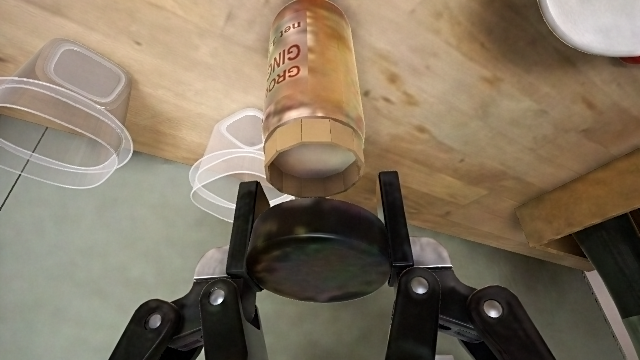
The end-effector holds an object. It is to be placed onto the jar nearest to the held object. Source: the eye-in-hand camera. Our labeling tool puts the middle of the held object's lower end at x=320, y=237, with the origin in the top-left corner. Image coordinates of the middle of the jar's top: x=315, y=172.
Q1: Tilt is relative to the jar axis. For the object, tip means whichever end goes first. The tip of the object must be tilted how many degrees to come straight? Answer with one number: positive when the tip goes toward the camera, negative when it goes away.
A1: +7°
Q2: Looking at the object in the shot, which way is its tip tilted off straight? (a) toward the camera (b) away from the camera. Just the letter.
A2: b
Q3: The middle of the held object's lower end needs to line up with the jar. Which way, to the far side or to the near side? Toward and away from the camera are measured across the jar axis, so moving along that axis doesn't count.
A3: far side
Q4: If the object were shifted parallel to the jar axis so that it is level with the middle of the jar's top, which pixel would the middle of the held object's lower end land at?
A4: x=316, y=167
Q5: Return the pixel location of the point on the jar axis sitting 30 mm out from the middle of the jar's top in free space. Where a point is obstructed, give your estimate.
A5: x=318, y=239
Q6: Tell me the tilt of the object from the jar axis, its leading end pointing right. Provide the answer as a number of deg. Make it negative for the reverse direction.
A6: 5
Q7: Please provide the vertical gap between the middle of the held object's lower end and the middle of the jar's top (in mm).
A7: 31 mm
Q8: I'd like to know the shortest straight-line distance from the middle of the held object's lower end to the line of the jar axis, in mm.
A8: 4 mm
